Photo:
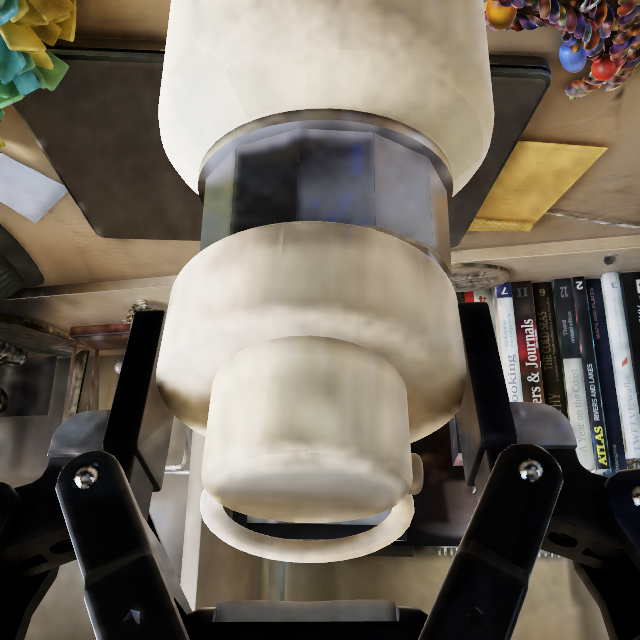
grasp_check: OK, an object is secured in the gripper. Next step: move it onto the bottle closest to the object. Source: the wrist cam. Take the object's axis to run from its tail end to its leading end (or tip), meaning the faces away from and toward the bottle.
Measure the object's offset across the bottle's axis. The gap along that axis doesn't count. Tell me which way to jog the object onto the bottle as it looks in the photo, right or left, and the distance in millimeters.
Right, 3 millimeters
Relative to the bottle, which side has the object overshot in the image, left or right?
Left
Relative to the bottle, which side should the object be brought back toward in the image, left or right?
Right
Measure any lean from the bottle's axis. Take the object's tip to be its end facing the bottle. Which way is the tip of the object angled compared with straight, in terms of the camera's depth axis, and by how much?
Away from the camera, 14.7°
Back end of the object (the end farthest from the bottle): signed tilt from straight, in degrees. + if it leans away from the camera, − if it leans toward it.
-14.7°
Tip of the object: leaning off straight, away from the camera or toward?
Away
